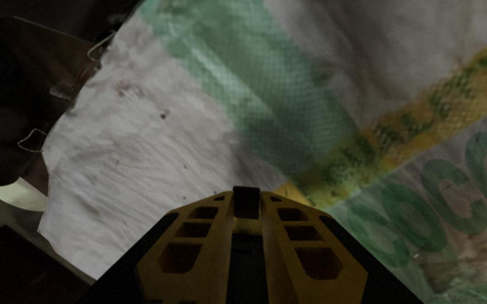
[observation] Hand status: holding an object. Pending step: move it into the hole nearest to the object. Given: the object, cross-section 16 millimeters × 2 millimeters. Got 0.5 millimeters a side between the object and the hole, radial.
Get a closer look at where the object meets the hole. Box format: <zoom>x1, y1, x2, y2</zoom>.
<zoom>210, 170, 310, 270</zoom>
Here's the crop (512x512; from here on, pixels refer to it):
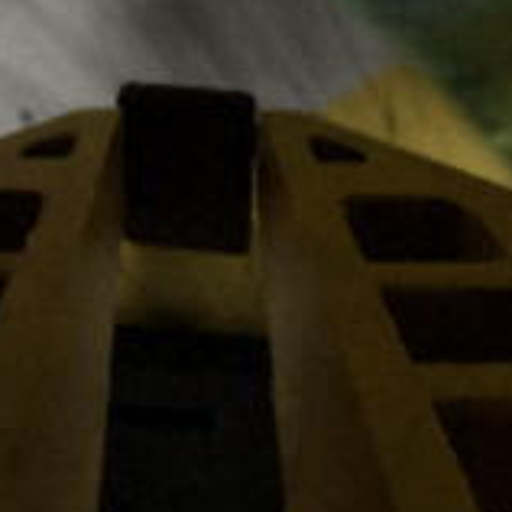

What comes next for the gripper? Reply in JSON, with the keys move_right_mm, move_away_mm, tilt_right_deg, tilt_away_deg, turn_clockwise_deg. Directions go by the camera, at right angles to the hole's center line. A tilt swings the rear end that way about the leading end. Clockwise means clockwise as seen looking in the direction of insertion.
{"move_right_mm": -4.5, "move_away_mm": -4.4, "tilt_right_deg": 0, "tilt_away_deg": -5, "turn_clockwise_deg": -4}

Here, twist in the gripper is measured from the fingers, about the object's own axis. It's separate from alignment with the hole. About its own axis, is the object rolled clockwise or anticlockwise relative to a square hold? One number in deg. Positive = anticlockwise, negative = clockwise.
-7

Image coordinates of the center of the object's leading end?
(186, 244)

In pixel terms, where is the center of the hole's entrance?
(155, 417)

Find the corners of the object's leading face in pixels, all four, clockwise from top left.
(126, 231), (250, 245), (249, 258), (123, 244)

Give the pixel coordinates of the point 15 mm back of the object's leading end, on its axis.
(186, 152)

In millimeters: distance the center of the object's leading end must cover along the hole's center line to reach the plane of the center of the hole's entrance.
32 mm

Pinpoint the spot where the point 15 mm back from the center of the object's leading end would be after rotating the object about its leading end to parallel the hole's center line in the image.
(187, 161)

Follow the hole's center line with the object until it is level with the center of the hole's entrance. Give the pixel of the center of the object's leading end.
(186, 384)
